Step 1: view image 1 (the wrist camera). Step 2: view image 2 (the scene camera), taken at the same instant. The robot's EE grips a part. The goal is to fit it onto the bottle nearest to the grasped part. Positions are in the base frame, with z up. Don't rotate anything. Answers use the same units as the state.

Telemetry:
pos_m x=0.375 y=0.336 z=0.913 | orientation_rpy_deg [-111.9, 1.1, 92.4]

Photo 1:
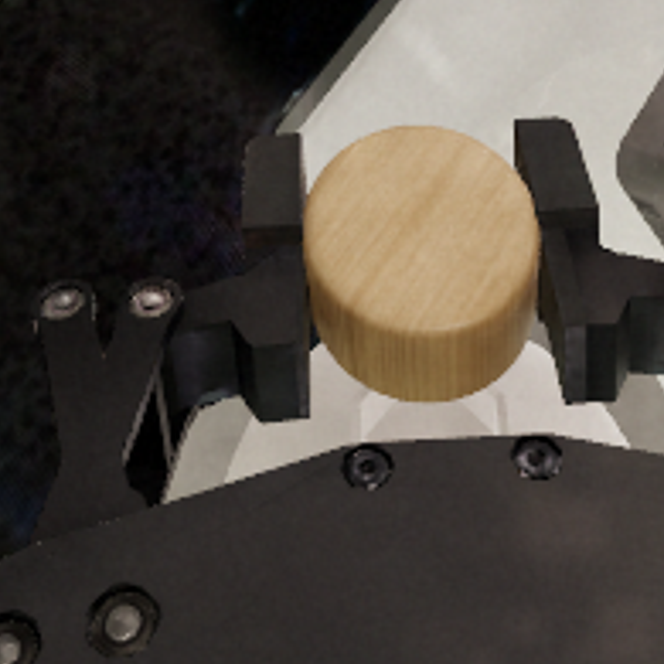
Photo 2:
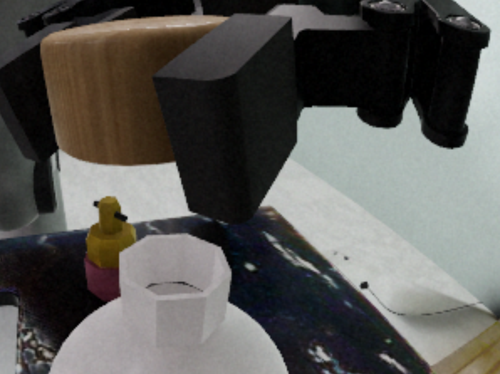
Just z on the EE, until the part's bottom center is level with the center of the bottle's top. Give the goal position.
x=0.375 y=0.336 z=0.883
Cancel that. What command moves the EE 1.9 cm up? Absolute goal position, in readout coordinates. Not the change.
x=0.375 y=0.336 z=0.932
